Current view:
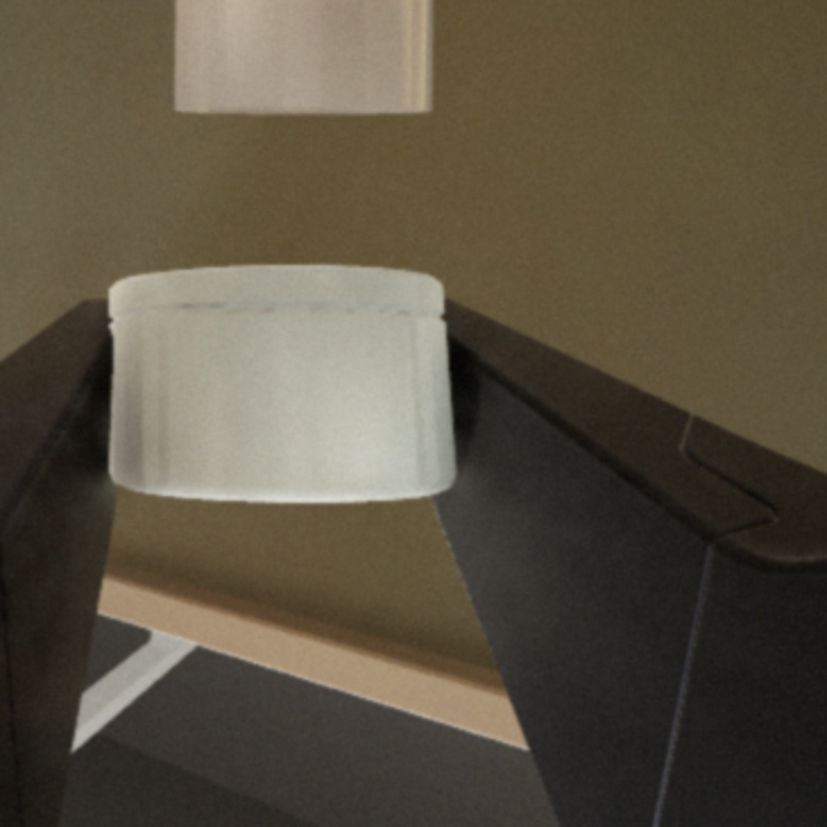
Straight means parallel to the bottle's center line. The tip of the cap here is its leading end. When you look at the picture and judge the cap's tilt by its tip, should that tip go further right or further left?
The tip should go further right.
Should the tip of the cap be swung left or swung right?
It should be swung right.
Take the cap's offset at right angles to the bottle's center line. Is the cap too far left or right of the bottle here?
left
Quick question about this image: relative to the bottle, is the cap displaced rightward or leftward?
It's displaced leftward.
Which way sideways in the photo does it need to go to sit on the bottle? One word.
right
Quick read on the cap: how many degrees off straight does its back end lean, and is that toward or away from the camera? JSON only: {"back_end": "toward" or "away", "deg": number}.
{"back_end": "toward", "deg": 14}
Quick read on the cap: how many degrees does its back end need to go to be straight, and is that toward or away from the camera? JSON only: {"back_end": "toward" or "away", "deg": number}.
{"back_end": "away", "deg": 14}
